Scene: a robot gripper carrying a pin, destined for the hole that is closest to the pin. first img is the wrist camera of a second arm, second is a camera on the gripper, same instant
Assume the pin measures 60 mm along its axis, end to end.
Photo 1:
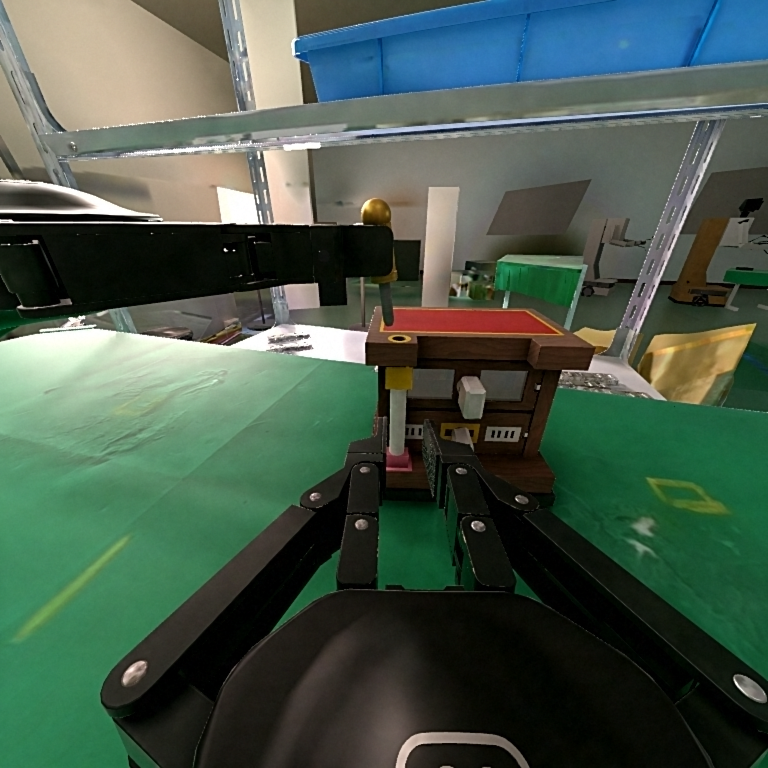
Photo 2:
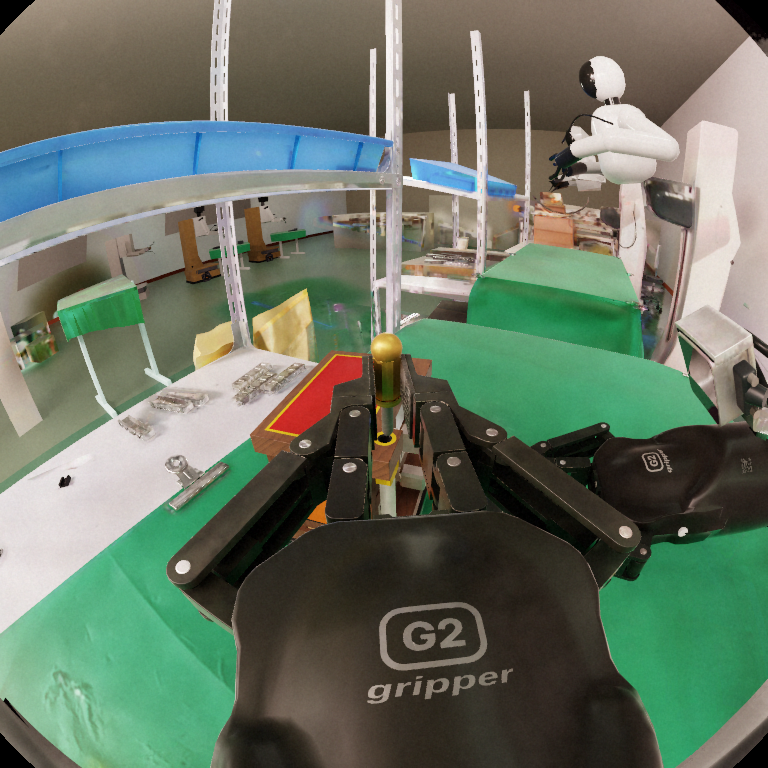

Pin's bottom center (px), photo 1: (389, 325)
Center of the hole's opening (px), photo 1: (399, 338)
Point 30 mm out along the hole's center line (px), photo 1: (401, 283)
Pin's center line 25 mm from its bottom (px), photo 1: (383, 278)
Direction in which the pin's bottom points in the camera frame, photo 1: [0.12, 0.86, 0.50]
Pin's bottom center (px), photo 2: (387, 433)
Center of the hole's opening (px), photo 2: (384, 438)
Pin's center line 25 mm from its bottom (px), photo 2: (387, 397)
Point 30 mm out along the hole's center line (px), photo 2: (382, 392)
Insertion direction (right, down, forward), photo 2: [0.04, 0.87, 0.50]
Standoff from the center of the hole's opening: 9 mm
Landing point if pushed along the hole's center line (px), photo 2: (388, 445)
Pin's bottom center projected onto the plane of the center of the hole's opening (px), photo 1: (389, 340)
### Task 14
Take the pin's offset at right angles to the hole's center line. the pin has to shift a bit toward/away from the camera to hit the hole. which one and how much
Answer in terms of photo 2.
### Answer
away, 7 mm
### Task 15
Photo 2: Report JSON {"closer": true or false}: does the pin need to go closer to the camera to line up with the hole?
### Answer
{"closer": false}
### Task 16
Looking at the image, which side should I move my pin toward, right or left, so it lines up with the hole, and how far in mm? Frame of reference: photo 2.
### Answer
Left, 2 mm
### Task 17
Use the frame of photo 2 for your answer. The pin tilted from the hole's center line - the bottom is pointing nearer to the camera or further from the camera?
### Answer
Further
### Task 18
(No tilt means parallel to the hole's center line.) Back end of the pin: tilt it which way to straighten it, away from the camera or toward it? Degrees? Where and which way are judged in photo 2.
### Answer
Away from the camera, 8°
